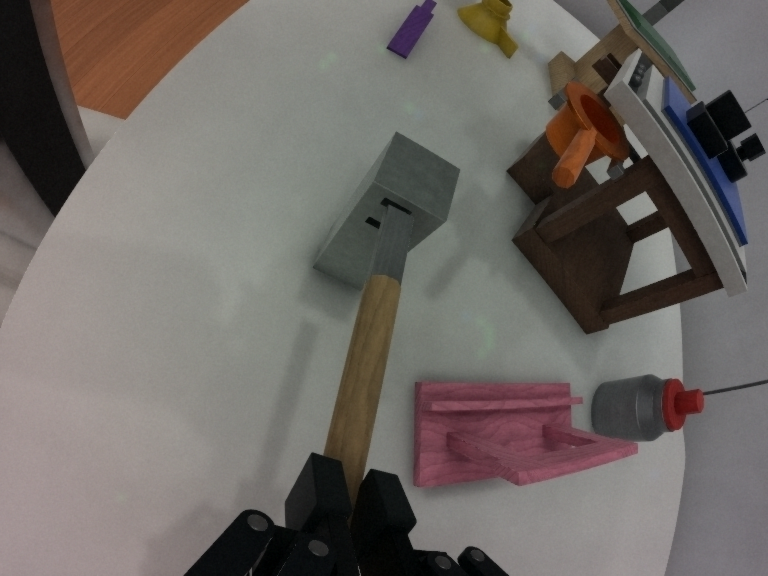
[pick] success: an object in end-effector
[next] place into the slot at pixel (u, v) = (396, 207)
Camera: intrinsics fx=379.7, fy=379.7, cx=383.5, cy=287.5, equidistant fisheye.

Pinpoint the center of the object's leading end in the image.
(399,213)

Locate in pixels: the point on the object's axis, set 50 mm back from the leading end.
(368,353)

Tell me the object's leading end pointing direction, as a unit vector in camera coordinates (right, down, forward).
[0.19, -0.85, 0.49]

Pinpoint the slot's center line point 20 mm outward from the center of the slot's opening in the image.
(379,253)

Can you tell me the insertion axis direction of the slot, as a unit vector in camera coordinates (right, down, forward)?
[0.30, -0.86, 0.42]

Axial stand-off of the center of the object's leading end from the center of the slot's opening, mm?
6.9 mm

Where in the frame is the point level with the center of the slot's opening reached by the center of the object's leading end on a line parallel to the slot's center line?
(404,197)

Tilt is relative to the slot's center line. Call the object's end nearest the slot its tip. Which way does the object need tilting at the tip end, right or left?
Right

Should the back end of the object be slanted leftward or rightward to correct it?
It should be slanted leftward.

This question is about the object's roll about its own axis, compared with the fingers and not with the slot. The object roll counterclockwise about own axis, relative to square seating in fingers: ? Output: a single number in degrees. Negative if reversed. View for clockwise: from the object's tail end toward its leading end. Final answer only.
-0.3

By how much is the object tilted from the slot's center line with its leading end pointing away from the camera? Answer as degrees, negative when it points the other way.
4.9

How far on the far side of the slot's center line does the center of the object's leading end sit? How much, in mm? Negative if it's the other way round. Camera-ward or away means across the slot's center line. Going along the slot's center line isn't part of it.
-7.2

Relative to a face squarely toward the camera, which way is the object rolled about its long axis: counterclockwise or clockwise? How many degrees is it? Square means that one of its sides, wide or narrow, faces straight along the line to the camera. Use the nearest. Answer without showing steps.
clockwise, 21.8°

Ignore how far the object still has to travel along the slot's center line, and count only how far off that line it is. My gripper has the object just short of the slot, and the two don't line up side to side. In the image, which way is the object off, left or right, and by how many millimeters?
Right, 1.7 mm
